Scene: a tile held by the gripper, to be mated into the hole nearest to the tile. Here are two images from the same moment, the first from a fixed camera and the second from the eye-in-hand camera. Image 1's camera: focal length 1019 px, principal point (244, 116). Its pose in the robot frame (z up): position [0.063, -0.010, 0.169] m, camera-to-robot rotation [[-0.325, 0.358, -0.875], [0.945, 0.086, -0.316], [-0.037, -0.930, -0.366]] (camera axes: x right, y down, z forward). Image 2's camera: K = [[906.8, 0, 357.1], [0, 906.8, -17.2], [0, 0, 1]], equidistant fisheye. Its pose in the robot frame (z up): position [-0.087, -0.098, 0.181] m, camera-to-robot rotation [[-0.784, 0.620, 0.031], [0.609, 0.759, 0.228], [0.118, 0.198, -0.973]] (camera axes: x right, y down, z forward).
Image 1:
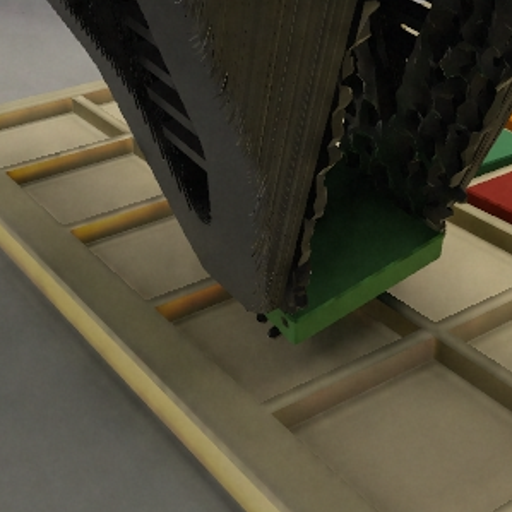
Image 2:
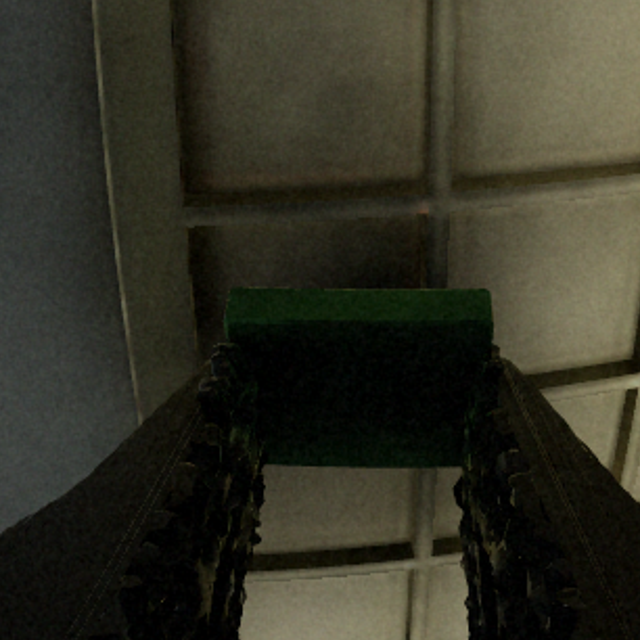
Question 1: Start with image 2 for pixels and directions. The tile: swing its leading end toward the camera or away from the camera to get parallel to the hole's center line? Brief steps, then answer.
If it were straight, the tile would be seen about 36° from end-on
It's seen about 51° from end-on
Its tail end leans 51 - 36 = 15° away from the camera, so its leading end points toward the camera
Final answer: Away
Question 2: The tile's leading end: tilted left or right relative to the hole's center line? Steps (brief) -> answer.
Leading end at (362, 369)
10 mm back along its center line: (359, 444)
If it were straight, that would be at (375, 426)
The difference has a component of 18.5 px left
At about 10.12 px/mm, that's 18.5 / 10.12 = 1.8 mm
Its tail end leans asin(1.8 / 10) = 10° that way, so its leading end points right
Final answer: Right
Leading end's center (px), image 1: (310, 243)
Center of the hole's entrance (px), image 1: (284, 317)
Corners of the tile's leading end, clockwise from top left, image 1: (182, 230), (323, 157), (442, 257), (294, 347)
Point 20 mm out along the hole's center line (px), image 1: (280, 189)
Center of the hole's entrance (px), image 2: (310, 324)
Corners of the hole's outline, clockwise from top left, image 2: (181, 224), (429, 212), (423, 405), (202, 419)
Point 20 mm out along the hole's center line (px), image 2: (324, 430)
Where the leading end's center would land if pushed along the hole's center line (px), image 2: (351, 319)
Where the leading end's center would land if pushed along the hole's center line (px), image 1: (311, 305)
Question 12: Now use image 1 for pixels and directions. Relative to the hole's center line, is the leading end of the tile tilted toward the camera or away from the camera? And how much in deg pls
Away, 18°
